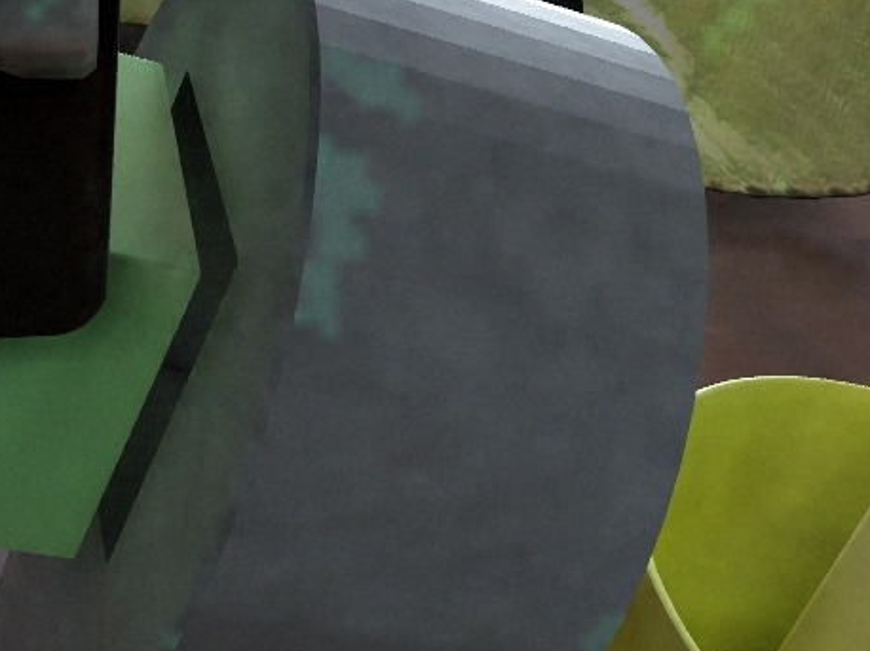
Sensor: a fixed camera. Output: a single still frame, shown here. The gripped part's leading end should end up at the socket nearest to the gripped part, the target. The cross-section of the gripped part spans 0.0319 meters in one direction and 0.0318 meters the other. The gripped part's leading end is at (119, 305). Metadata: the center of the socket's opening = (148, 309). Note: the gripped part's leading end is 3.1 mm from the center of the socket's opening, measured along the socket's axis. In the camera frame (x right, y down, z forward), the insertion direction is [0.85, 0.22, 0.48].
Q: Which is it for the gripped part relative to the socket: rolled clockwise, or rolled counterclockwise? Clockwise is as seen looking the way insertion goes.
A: clockwise
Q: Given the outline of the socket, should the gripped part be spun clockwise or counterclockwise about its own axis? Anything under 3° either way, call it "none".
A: counterclockwise
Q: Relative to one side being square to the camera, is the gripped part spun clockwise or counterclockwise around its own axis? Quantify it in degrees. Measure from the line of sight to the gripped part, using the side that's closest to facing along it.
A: clockwise, 36°
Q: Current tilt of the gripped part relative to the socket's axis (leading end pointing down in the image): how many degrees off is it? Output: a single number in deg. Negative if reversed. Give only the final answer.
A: 0
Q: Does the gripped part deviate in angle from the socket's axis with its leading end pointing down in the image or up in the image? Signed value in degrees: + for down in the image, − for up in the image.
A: 0
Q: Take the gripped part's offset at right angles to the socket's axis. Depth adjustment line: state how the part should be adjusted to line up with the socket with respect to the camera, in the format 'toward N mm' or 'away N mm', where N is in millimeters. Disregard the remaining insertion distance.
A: away 1.8 mm
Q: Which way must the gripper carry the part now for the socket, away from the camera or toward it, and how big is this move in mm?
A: Away from the camera, 1.8 mm.
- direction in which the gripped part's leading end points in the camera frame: [0.85, 0.21, 0.48]
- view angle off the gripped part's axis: 75°
